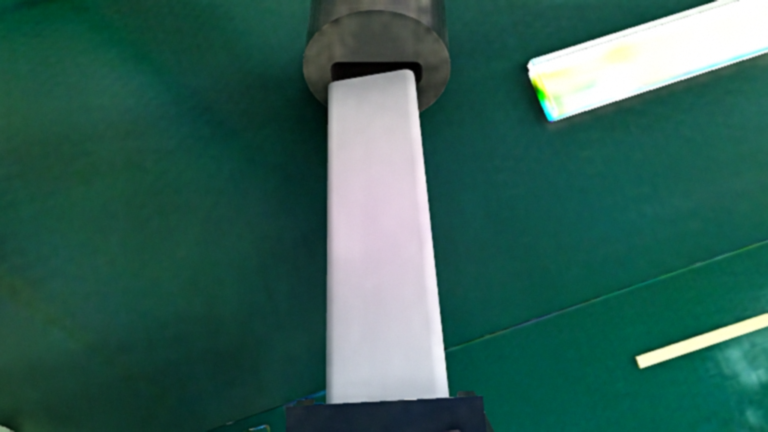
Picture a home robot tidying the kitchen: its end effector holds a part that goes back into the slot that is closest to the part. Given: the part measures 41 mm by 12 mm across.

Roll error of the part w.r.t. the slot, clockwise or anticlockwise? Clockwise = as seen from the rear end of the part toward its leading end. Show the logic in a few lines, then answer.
Across its leading end, its midline runs from [329, 91] to [414, 77]
Matched to the slot, that would run from [327, 86] to [414, 82]
So it's rolled about 10° anticlockwise
Final answer: Anticlockwise
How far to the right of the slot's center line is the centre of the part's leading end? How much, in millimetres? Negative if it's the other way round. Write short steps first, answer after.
Leading end at [371, 84], slot at [376, 73]
Gap along the axis ≈ 7.5 mm
Pushed straight in, it lands at [371, 73]
Its miss has a component of 5.0 px to the left
Scale that way ≈ 2.09 px/mm
Offset = 5.0 / 2.09 = 2.4 mm
Final answer: -2.4
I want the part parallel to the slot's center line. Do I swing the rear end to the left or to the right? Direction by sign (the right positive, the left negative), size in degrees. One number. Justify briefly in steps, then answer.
Leading end at [371, 84]
50 mm back along its center line: [375, 172]
If it were straight, that would be at [369, 170]
The difference has a component of 6.6 px to the right
At about 2.37 px/mm, that's 6.6 / 2.37 = 2.8 mm
Its rear end leans asin(2.8 / 50) = 3° that way, so its leading end points to the left
Final answer: -3
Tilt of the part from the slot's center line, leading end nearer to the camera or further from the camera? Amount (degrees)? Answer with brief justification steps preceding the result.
Leading end at [371, 84]
50 mm back along its center line: [375, 172]
If it were straight, that would be at [369, 170]
The difference has a component of 1.5 px further from the camera
At about 1.39 px/mm, that's 1.5 / 1.39 = 1.1 mm
Its rear end leans asin(1.1 / 50) = 1° that way, so its leading end points nearer to the camera
Final answer: 1° nearer
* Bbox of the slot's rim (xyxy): [330, 61, 423, 85]
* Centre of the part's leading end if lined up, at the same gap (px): [376, 85]
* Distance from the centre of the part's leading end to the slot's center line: 2.4 mm
